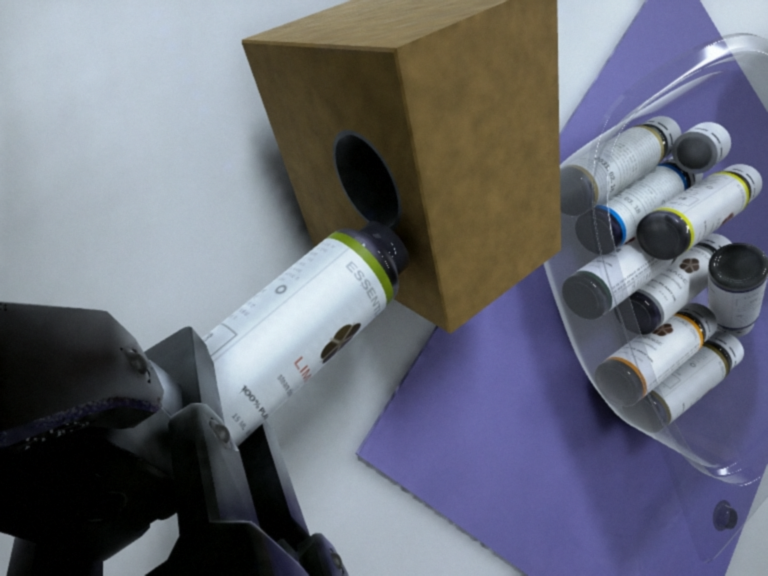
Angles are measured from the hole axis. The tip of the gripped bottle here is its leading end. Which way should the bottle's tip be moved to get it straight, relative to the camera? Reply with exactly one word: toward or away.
toward

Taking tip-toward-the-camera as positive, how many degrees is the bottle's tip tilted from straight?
-2 degrees

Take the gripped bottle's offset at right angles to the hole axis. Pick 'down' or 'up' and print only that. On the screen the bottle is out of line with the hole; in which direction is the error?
down

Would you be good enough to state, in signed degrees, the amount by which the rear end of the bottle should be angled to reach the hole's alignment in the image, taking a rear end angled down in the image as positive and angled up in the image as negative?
-8°

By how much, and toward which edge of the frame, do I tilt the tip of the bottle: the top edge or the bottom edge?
8° toward the bottom edge
